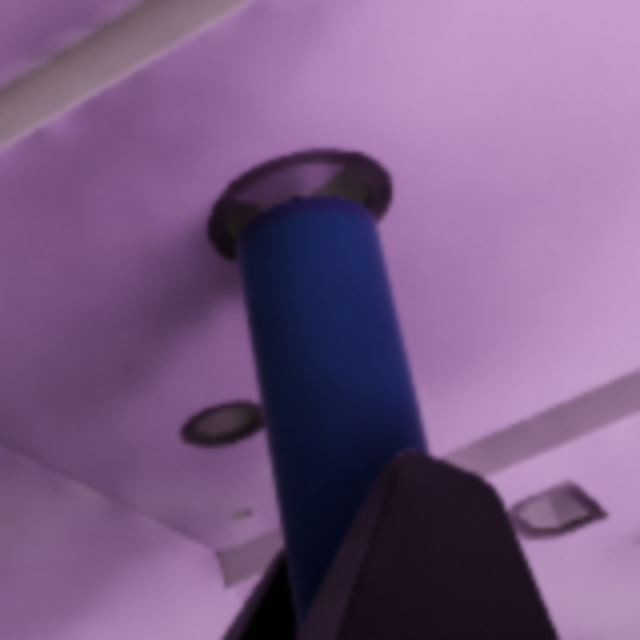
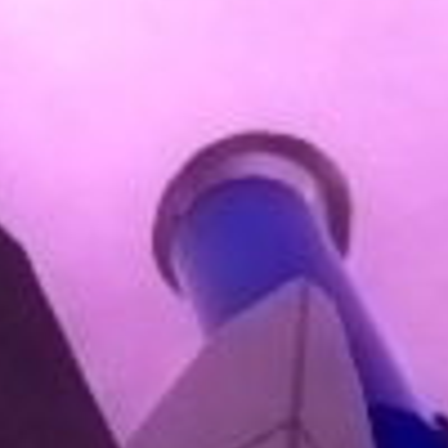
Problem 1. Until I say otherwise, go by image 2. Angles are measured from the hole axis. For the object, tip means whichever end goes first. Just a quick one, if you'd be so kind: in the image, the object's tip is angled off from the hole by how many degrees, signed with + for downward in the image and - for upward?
-5°

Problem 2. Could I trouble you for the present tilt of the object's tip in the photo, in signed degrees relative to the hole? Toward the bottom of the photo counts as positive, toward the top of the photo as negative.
-5°

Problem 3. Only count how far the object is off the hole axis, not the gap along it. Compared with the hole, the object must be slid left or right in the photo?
Right

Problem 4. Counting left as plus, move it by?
-2 mm

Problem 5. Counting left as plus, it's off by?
2 mm
